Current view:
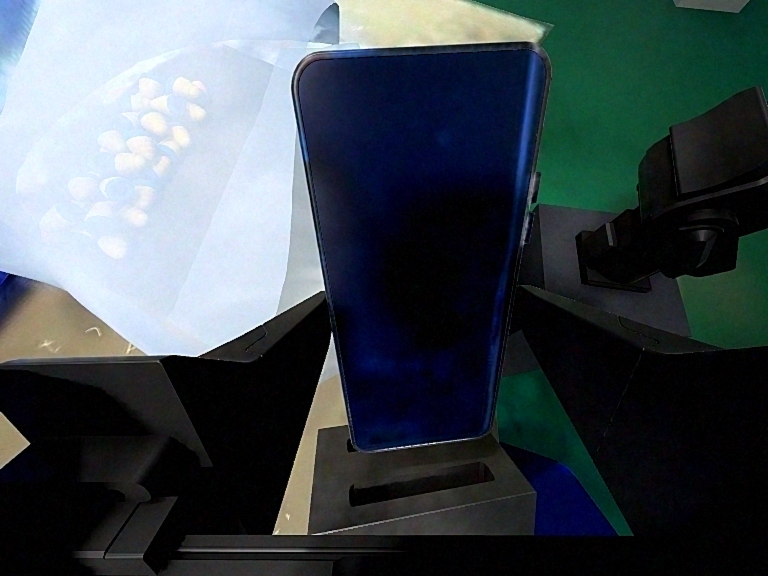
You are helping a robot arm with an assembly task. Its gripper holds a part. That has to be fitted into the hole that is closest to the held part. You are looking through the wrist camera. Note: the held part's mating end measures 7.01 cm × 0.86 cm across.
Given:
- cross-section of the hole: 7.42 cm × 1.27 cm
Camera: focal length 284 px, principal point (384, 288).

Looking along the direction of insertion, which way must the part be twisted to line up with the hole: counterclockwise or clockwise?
counterclockwise
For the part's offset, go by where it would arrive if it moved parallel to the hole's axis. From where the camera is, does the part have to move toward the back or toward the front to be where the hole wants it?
front
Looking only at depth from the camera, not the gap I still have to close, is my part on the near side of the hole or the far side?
It's on the far side.
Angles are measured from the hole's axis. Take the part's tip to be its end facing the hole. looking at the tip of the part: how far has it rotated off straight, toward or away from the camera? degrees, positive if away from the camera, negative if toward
+16°
